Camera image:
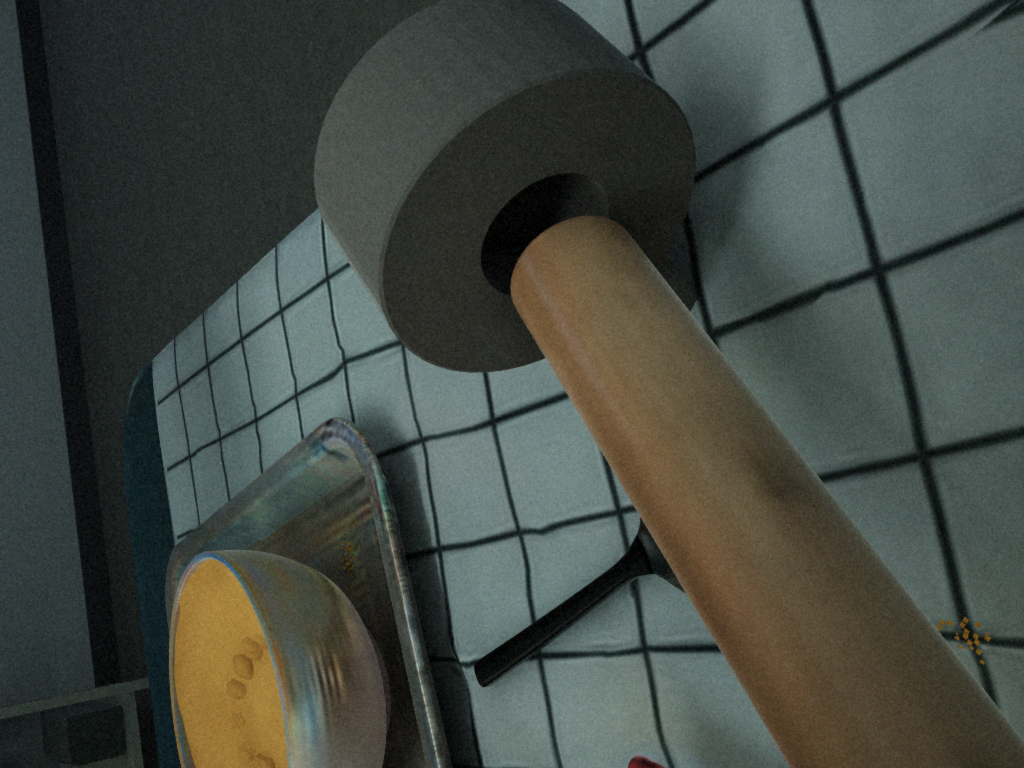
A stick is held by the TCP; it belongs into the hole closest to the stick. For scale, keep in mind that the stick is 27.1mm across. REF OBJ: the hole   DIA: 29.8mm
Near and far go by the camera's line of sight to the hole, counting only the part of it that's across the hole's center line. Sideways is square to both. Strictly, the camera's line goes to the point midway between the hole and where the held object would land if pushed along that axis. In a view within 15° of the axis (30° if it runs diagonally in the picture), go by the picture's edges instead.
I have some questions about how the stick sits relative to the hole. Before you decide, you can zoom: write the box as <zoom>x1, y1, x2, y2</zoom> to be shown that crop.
<zoom>340, 10, 920, 590</zoom>
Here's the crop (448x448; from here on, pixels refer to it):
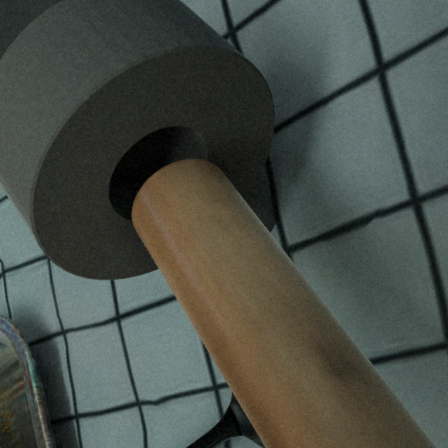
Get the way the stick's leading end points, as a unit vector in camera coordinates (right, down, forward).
[-0.36, -0.65, 0.67]
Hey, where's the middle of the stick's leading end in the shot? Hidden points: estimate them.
(178, 200)
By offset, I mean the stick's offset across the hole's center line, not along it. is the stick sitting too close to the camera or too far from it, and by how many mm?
too far from the camera, 4.2 mm
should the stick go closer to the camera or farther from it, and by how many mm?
closer to the camera, 4.2 mm
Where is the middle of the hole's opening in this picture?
(159, 175)
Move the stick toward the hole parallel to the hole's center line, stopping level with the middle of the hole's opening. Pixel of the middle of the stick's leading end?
(164, 184)
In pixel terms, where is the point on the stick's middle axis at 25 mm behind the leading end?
(219, 260)
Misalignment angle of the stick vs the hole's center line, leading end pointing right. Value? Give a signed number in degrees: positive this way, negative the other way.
4
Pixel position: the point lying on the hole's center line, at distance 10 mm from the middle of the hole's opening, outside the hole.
(178, 197)
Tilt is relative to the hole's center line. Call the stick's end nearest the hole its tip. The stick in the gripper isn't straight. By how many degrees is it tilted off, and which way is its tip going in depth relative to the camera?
6°, tip away from the camera
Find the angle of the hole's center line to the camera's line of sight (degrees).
48
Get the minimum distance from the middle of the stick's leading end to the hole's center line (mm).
4.2
